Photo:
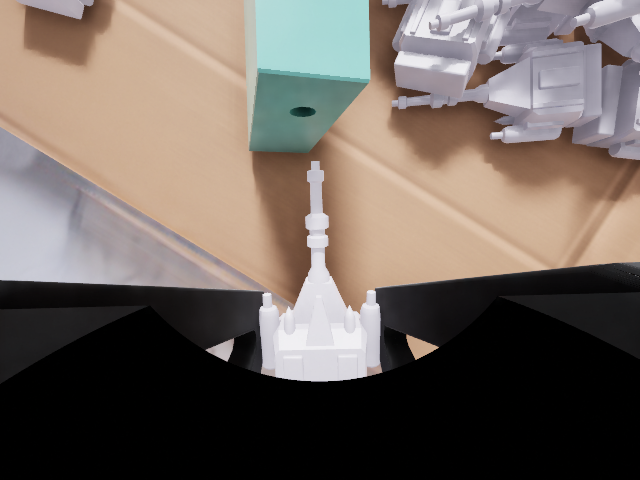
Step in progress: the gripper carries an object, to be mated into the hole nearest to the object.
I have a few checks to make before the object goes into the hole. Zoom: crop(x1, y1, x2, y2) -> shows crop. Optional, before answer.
crop(170, 50, 410, 290)
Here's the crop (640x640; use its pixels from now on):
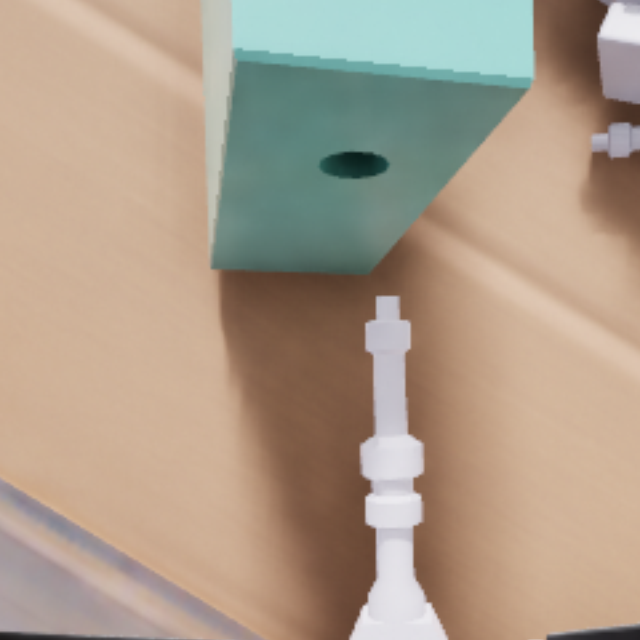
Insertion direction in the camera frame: [-0.03, -1.00, -0.03]
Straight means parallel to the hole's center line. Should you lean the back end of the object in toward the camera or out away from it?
toward
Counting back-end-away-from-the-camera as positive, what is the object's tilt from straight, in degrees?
11 degrees
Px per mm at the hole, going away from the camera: 4.0
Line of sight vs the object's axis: 88 degrees
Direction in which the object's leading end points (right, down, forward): [-0.03, -0.98, -0.22]
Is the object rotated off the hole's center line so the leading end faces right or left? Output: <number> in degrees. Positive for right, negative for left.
0
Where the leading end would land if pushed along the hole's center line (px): [383, 174]
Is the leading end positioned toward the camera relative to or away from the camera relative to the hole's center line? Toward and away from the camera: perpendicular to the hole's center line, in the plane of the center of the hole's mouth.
Away
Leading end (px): [387, 296]
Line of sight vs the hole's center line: 70 degrees
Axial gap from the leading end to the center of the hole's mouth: 12 mm
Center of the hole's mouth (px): [354, 165]
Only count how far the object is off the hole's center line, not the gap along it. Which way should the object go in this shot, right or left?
It should go left.
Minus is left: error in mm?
3 mm
